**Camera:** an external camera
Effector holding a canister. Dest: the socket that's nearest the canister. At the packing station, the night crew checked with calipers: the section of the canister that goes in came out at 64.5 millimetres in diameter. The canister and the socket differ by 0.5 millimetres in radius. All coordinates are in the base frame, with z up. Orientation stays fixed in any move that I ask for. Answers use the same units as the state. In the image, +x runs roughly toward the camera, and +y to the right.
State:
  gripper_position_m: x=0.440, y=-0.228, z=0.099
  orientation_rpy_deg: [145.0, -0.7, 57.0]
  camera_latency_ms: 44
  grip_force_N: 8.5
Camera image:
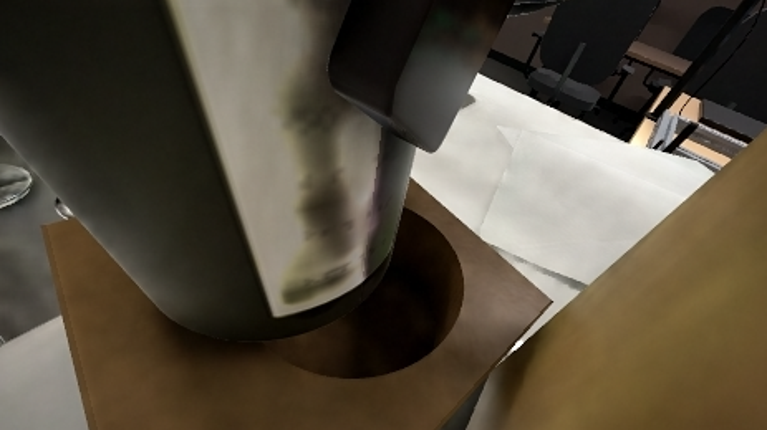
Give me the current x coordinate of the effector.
0.440 m
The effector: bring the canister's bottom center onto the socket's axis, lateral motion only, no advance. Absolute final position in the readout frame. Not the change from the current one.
x=0.445, y=-0.205, z=0.099
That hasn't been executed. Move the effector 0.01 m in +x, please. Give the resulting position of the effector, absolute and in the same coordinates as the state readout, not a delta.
x=0.450, y=-0.228, z=0.099
